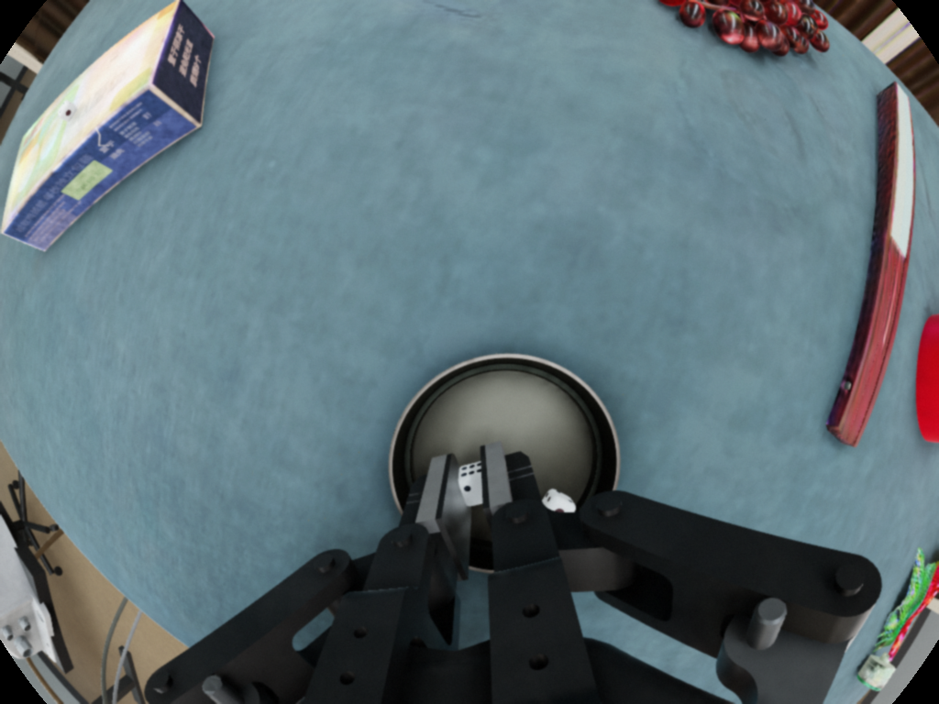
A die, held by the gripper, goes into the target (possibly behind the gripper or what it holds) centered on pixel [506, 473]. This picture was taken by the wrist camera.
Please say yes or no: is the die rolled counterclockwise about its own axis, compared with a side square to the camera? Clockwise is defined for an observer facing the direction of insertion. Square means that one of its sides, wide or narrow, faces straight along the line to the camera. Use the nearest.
Yes
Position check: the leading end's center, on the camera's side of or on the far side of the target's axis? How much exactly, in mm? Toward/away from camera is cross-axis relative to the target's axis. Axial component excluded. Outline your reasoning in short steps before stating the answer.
Leading end at (477, 474), target at (506, 473)
Gap along the axis ≈ 3.6 mm
Pushed straight in, it lands at (477, 471)
Its miss has a component of 3.7 px towards the camera
Scale that way ≈ 2.73 px/mm
Offset = 3.7 / 2.73 = 1.4 mm
Answer: 1.4 mm to the camera's side
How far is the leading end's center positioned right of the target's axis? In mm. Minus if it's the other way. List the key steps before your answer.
Leading end at (477, 474), target at (506, 473)
Gap along the axis ≈ 3.6 mm
Pushed straight in, it lands at (477, 471)
Its miss has a component of 28.9 px left
Scale that way ≈ 2.91 px/mm
Offset = 28.9 / 2.91 = 9.9 mm
Answer: -9.9
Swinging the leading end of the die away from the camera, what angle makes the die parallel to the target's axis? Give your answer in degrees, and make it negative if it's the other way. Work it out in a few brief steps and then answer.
Leading end at (477, 474)
10 mm back along its center line: (476, 490)
If it were straight, that would be at (476, 484)
The difference has a component of 7.1 px away from the camera
At about 2.98 px/mm, that's 7.1 / 2.98 = 2.4 mm
Its back end leans asin(2.4 / 10) = 14° that way, so its leading end points towards the camera
Answer: +14
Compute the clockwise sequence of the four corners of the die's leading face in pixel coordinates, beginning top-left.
(456, 465), (487, 457), (496, 483), (466, 491)
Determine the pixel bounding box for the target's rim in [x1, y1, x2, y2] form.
[392, 358, 615, 570]
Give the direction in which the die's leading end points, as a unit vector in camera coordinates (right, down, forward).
[0.02, -0.22, 0.98]
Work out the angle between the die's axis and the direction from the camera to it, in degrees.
31
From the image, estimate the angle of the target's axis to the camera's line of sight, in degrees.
18
